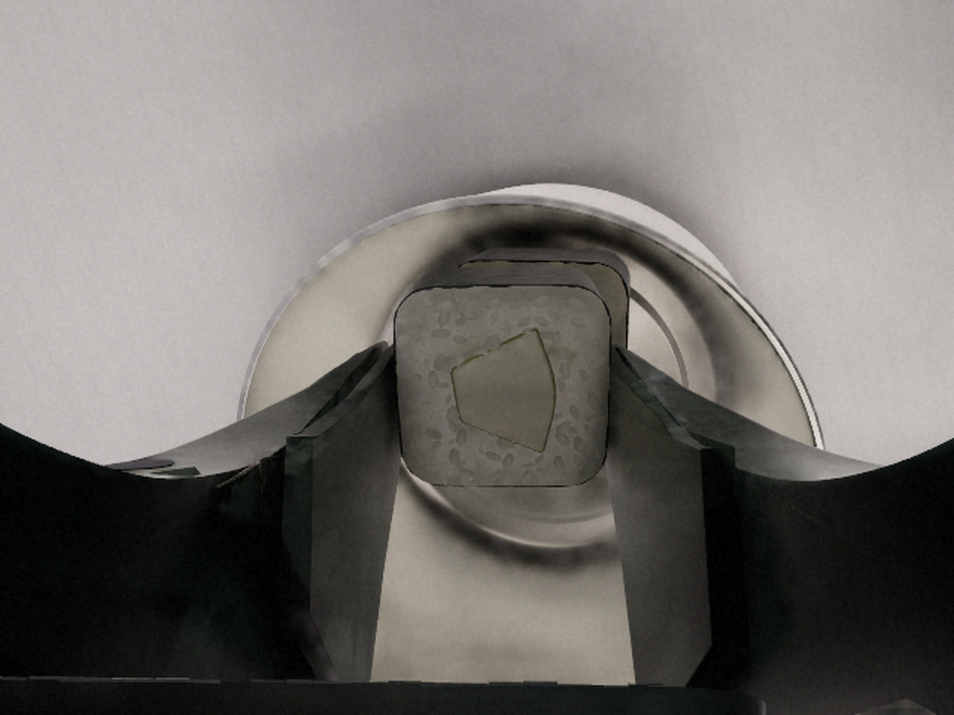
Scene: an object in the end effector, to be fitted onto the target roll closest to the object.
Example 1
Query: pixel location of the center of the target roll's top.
(532, 352)
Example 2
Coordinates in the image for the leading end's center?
(504, 356)
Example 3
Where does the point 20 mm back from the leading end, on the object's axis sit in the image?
(502, 385)
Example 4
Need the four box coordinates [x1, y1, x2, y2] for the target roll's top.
[442, 258, 630, 444]
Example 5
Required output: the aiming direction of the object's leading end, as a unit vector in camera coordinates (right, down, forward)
[0.06, -0.29, 0.96]
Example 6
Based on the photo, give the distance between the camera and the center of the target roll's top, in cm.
15.7 cm
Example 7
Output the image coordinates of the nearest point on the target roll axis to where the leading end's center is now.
(528, 359)
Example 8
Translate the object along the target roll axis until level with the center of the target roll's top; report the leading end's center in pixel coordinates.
(509, 349)
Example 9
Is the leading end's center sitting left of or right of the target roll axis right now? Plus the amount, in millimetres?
Left, 5.4 mm
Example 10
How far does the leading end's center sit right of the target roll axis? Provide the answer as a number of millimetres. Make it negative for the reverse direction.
-5.4
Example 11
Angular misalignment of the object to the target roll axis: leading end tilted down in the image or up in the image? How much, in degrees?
Up, 1°
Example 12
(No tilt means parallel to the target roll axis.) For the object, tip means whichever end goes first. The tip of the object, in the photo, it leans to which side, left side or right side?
left
